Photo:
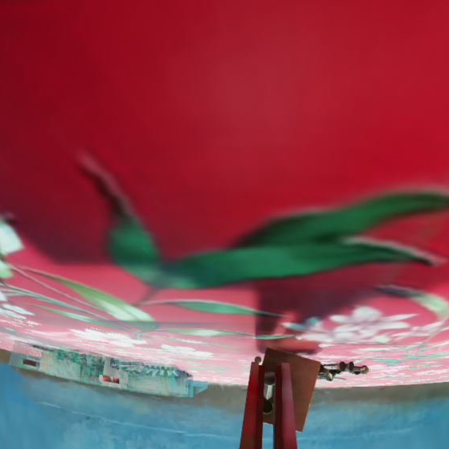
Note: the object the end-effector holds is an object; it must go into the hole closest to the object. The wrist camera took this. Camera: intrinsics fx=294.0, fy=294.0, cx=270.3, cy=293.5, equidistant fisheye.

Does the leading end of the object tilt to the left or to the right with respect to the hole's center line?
Left

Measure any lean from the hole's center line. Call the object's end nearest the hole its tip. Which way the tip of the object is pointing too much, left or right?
It points too much to the left.

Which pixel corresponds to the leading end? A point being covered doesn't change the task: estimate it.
(267,399)

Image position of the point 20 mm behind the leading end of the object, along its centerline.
(269,382)

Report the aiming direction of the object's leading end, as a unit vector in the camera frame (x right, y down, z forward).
[-0.05, 0.73, 0.68]

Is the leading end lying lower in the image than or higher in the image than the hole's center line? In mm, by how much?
Higher, 4.8 mm

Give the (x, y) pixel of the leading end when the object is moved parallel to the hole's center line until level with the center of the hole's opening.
(267,399)

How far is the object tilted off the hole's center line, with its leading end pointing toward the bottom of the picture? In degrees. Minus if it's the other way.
26

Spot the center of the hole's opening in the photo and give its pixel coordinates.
(266,407)

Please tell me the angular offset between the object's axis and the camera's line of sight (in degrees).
26°

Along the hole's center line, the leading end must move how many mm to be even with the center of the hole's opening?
Unclear from nearly end-on: roughly 0 to 13 mm. A side view would help.

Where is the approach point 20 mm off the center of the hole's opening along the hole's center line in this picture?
(266,408)
